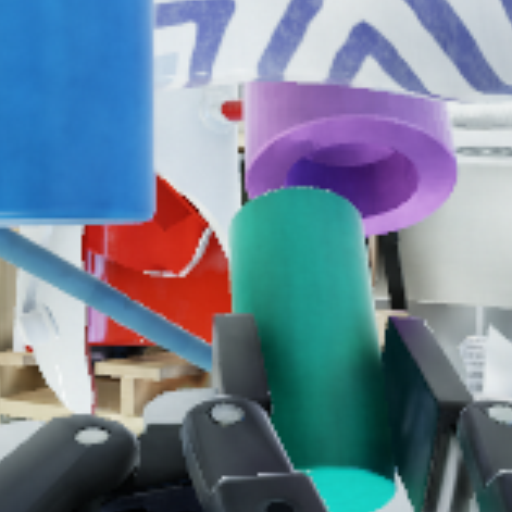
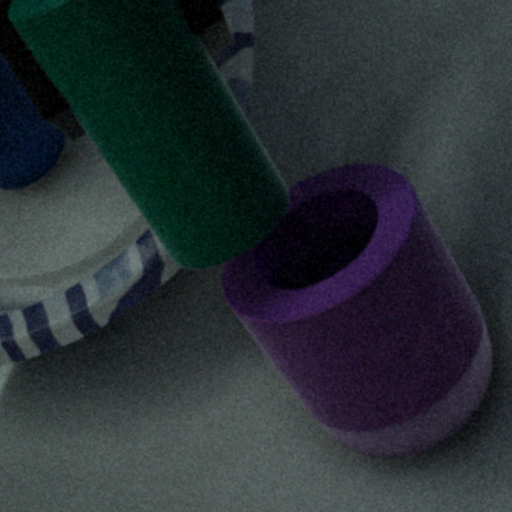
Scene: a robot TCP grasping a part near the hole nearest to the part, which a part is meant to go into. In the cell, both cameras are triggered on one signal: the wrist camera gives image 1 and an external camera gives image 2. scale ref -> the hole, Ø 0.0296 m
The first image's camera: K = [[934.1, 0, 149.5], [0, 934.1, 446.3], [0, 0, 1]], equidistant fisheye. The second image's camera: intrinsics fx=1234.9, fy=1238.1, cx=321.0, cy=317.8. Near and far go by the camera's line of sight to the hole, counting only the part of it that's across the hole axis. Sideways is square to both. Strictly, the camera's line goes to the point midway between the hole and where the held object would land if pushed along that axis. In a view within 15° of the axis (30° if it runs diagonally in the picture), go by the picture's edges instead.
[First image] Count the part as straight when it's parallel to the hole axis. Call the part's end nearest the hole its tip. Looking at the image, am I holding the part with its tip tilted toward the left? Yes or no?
Yes
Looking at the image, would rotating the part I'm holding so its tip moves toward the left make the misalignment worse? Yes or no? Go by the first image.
Yes
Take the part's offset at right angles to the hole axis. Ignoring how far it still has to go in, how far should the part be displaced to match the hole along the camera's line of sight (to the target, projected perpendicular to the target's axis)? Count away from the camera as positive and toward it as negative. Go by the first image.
+4 mm
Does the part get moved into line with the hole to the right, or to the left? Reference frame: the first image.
right
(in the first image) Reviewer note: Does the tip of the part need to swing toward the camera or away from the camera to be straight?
The tip needs to swing 5° toward the camera.
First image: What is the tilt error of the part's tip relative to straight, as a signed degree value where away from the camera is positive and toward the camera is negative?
+5°
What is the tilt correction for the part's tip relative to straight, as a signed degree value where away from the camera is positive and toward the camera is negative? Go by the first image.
-5°
